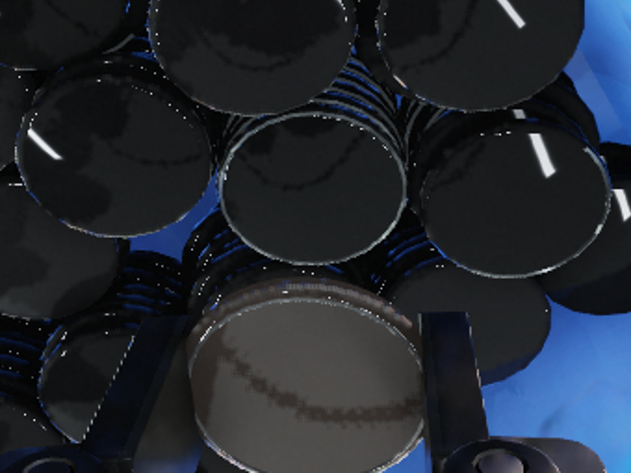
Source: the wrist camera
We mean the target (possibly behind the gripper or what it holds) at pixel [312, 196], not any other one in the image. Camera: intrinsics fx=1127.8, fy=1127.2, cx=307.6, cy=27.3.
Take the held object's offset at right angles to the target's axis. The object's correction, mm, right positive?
1 mm
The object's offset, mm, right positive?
-1 mm
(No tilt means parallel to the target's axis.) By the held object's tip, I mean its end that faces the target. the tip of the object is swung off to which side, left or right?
right
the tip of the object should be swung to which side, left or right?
left
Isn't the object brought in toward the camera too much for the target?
Yes
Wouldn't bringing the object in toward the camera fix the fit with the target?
No
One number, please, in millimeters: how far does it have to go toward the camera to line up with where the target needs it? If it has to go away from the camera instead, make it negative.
-9 mm
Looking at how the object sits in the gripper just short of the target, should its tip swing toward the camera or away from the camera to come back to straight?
Its tip should swing 1.6° toward the camera.
